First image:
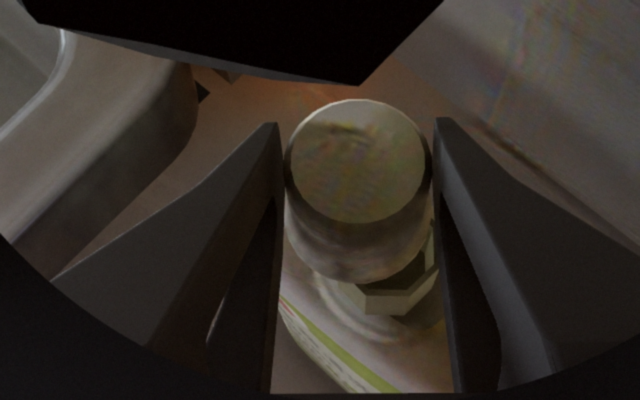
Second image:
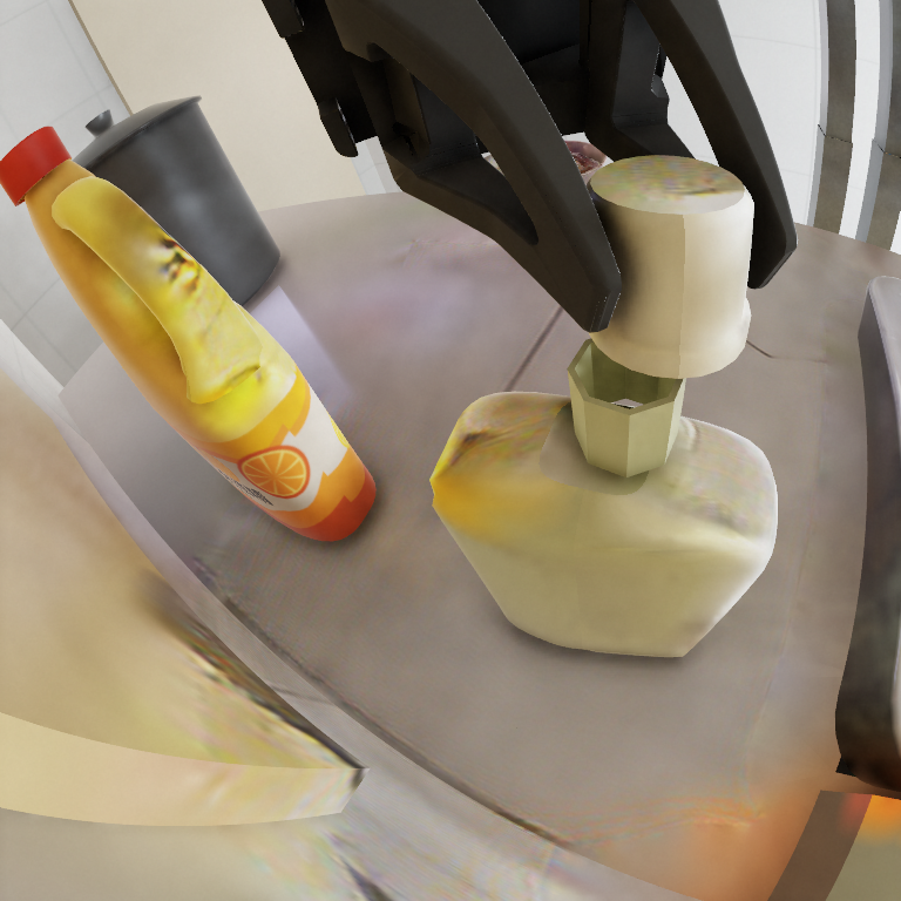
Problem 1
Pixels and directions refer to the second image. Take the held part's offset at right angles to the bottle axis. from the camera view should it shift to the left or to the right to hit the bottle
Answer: to the left
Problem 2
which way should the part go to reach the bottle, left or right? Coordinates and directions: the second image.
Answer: left
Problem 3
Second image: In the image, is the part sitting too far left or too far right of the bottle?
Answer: Right
